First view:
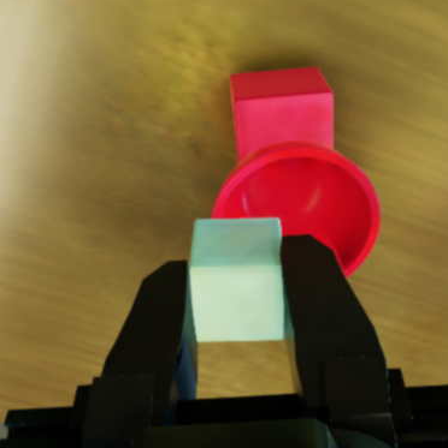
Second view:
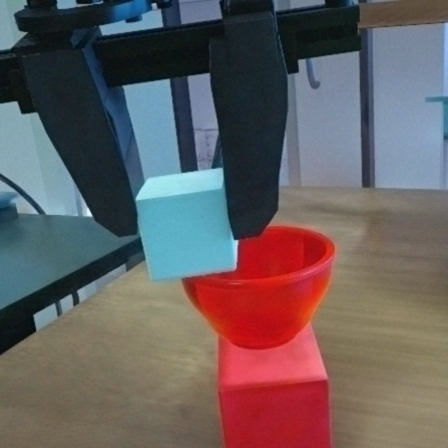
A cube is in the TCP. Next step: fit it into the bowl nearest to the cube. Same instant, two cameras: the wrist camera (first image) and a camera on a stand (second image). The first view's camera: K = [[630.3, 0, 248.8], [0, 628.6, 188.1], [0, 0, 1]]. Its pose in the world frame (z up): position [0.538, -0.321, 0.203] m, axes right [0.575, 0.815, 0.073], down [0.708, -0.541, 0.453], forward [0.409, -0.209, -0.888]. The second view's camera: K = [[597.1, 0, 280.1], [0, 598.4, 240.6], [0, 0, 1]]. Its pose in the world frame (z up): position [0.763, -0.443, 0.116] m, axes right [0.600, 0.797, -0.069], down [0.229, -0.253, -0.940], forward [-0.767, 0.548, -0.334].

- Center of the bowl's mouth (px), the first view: (296, 227)
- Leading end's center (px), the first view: (238, 253)
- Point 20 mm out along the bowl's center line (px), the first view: (307, 267)
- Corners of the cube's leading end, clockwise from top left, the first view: (194, 217), (279, 215), (279, 287), (199, 288)
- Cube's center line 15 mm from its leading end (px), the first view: (238, 285)
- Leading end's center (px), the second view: (197, 261)
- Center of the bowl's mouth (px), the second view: (255, 250)
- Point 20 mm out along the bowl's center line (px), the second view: (249, 184)
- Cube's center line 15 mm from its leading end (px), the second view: (187, 210)
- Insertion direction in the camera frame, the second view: [0.07, 0.94, 0.33]
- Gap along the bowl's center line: 0.9 mm
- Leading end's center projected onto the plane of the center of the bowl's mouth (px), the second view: (197, 264)
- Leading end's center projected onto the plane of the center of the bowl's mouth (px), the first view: (238, 251)
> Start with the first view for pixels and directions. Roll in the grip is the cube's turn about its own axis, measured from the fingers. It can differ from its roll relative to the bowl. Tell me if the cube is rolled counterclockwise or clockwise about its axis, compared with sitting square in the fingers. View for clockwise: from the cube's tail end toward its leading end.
Clockwise
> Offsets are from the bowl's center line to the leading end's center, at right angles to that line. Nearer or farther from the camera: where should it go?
nearer
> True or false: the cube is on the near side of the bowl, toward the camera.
False
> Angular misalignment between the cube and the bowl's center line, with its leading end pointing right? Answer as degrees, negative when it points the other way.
4
